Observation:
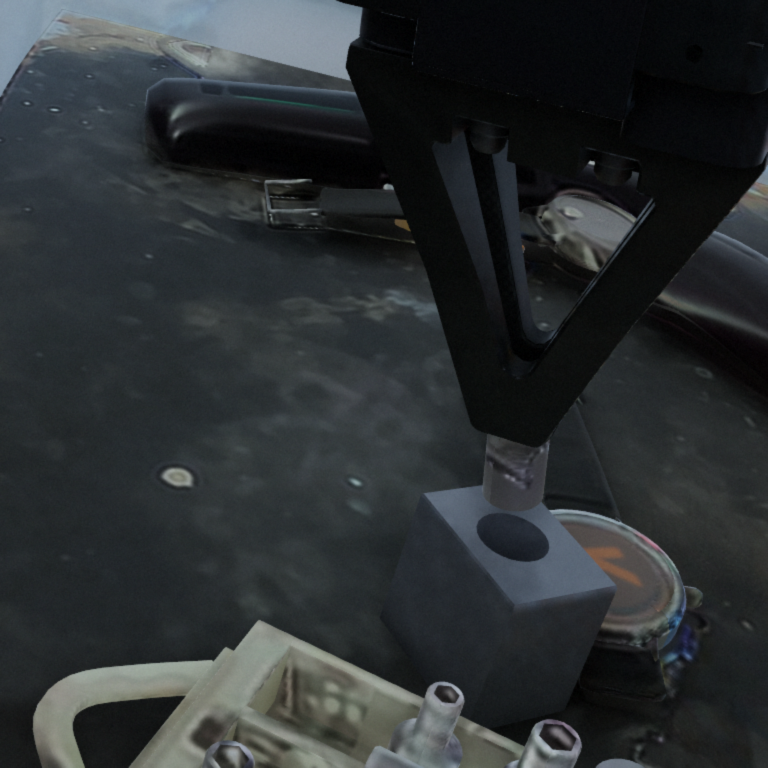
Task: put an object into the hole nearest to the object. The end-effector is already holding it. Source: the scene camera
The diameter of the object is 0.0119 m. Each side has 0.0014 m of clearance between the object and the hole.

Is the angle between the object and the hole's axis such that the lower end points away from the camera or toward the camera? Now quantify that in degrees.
0 degrees

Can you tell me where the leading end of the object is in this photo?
(512, 495)

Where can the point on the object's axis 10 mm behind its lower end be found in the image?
(516, 452)

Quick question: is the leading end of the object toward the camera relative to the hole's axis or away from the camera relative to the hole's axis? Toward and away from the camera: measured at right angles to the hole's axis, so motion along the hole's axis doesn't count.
Away

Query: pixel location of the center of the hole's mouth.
(512, 536)

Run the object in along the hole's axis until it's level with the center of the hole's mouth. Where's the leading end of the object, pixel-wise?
(504, 517)

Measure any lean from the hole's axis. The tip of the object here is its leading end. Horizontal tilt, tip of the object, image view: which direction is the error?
Right

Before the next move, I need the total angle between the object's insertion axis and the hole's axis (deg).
12 degrees
